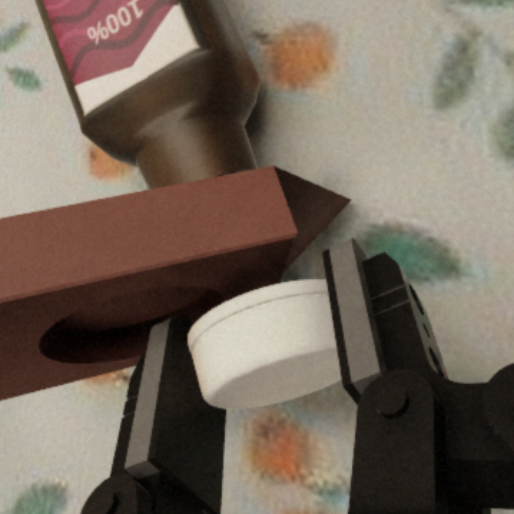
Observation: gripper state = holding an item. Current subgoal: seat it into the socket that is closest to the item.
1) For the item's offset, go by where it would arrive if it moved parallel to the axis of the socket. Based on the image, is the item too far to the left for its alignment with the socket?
No

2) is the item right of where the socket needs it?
yes

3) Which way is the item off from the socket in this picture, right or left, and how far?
Right, 29.4 mm

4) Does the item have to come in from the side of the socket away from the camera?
No

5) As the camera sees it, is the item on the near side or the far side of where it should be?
the near side

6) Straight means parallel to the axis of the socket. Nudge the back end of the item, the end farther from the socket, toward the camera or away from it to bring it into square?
Away from it

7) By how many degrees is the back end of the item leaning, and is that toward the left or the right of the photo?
2°, toward the left.

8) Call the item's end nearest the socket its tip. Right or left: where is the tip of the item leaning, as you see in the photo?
right

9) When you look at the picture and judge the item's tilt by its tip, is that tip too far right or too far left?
The tip is too far right.
